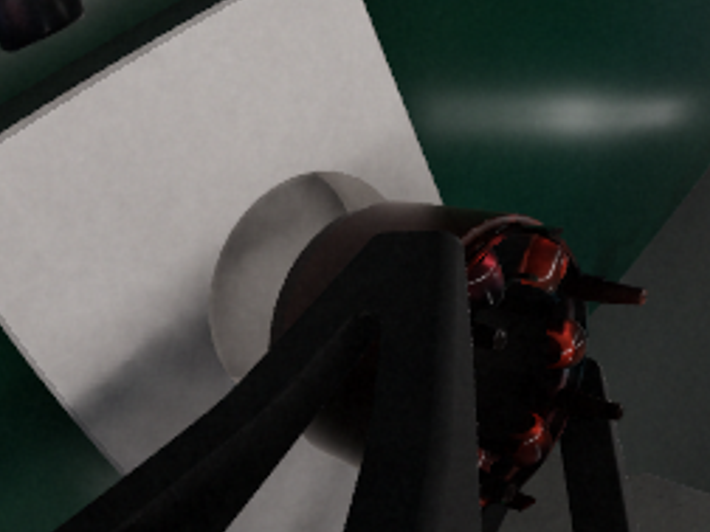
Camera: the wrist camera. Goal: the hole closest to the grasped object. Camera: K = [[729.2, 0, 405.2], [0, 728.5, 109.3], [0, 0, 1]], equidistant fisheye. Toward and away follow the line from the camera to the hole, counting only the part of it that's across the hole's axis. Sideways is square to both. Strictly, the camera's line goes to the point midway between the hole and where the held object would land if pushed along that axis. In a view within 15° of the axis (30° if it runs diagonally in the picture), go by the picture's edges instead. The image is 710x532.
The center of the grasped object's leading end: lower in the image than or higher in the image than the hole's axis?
lower

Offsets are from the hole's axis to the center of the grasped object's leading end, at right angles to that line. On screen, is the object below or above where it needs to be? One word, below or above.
below

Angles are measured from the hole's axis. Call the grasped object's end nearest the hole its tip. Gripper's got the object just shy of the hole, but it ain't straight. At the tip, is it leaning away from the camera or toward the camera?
Toward

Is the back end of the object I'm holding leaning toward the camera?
No.

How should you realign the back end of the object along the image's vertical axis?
Tilt it down

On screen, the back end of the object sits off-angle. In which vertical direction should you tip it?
Down
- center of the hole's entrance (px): (318,293)
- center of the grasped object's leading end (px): (369,329)
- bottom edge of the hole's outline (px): (272,405)
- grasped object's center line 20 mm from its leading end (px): (453,353)
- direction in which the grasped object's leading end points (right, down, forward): [-0.73, 0.00, 0.68]
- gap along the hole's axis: 0.0173 m
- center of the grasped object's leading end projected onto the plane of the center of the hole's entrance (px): (313,306)
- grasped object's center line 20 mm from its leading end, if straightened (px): (447,360)
